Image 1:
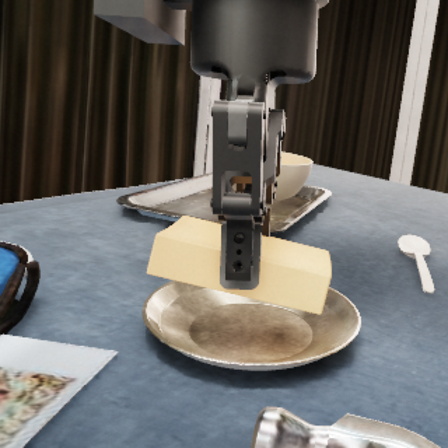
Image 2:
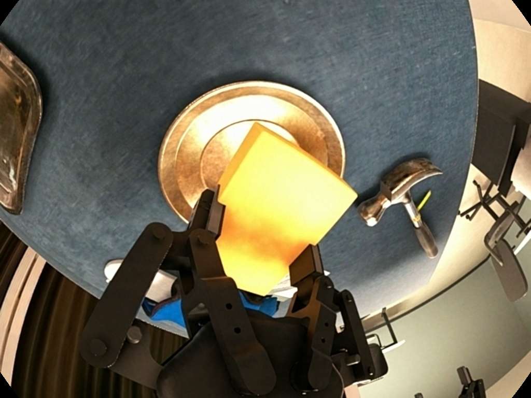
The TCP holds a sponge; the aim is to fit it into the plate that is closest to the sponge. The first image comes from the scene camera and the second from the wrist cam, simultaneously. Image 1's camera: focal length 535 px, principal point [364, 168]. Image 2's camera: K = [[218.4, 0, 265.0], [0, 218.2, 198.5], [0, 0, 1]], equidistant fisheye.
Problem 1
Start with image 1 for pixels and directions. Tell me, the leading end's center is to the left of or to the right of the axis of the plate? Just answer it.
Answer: Left
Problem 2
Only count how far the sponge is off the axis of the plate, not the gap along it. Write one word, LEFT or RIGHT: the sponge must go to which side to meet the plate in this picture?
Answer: RIGHT
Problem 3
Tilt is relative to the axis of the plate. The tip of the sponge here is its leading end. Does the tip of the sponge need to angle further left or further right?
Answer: Further right
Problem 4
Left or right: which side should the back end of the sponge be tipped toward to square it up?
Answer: Left
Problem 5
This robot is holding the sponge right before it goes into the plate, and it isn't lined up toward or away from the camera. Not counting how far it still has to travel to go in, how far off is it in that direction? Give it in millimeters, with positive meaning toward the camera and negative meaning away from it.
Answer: +6 mm
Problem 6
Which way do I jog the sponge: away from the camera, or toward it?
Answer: away
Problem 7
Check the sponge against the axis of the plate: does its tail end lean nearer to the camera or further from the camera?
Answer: Further
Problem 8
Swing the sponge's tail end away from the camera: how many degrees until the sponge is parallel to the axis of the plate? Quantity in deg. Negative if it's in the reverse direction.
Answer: -5.2
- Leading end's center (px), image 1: [243, 278]
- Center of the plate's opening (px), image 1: [256, 308]
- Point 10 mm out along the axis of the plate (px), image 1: [258, 293]
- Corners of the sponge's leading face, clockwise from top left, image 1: [144, 274], [174, 247], [320, 281], [324, 315]
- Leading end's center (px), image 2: [259, 214]
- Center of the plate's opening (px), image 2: [255, 180]
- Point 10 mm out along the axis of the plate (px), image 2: [256, 189]
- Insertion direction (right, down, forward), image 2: [-0.14, -0.63, 0.76]
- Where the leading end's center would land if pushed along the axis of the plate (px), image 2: [256, 194]
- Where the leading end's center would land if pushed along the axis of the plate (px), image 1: [239, 311]
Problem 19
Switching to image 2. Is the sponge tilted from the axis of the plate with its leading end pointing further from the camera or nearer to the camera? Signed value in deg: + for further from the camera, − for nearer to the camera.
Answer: 9.5
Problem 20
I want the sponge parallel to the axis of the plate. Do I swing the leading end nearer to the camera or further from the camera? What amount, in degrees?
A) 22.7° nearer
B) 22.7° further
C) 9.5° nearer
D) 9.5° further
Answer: C
